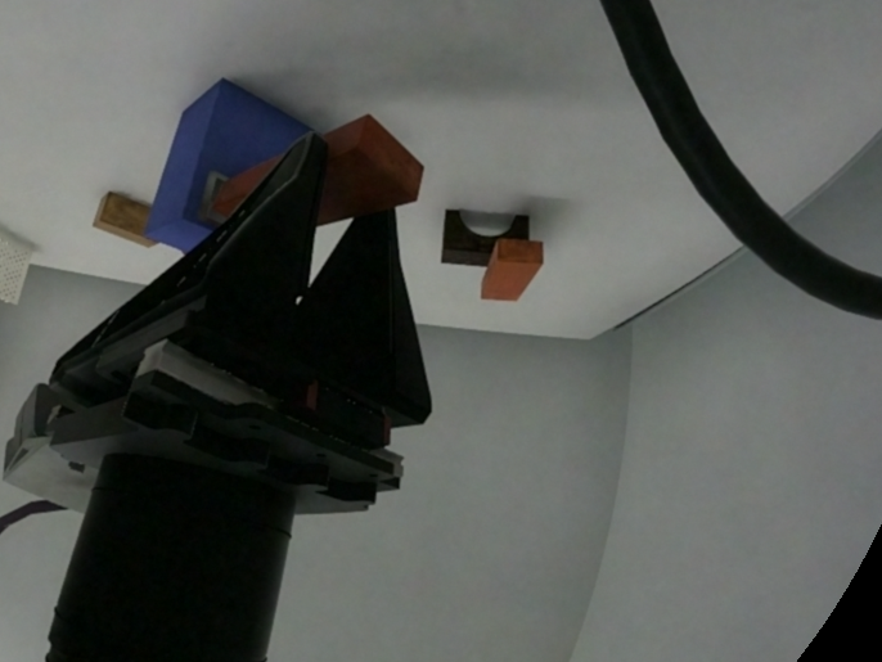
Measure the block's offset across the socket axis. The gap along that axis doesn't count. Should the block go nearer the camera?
No
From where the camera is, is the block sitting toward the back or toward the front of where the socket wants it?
front
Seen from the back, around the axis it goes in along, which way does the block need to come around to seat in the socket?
Counterclockwise
